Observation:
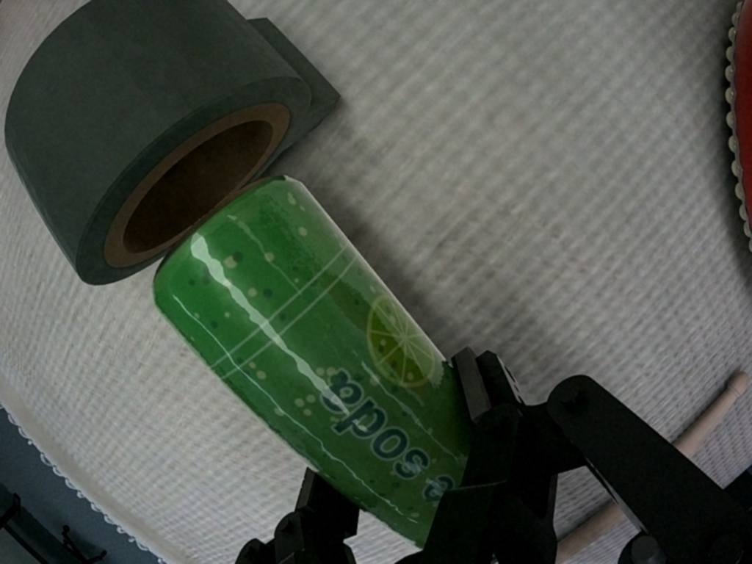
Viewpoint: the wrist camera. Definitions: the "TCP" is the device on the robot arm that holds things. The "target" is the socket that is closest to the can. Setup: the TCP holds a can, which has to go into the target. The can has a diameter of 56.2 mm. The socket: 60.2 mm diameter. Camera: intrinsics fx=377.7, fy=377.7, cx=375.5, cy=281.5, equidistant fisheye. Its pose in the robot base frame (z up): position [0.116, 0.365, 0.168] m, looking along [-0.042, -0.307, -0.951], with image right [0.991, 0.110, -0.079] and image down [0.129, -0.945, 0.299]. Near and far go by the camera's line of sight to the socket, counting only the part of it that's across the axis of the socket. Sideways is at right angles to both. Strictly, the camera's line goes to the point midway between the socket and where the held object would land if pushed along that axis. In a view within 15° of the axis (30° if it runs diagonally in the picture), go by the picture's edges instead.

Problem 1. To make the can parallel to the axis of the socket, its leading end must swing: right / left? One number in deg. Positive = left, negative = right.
1

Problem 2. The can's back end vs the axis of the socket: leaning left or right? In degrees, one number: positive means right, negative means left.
-1

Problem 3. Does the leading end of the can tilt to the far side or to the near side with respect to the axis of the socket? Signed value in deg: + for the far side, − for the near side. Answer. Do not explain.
-1

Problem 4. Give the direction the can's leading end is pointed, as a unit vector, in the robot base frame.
[-0.71, 0.71, 0.01]

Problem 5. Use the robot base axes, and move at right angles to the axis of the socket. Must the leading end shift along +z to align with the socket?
No

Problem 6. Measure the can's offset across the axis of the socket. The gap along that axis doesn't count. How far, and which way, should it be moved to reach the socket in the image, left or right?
4 mm right

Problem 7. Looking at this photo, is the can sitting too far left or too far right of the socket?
It's sitting too far left.

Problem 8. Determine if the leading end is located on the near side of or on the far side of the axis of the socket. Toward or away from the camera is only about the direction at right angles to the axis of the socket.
Near side

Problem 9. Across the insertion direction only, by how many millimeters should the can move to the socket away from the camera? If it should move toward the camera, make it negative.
+7 mm

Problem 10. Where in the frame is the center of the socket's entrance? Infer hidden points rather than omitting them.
(200, 189)

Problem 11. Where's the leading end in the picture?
(214, 228)

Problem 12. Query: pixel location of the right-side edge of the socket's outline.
(273, 132)

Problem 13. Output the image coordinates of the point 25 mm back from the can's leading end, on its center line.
(268, 293)

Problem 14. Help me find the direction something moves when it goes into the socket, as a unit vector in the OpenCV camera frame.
[-0.64, -0.75, -0.18]

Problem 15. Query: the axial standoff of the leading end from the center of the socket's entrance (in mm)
15 mm

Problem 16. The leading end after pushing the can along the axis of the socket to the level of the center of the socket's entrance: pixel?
(185, 192)

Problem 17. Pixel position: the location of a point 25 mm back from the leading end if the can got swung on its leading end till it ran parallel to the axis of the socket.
(269, 292)
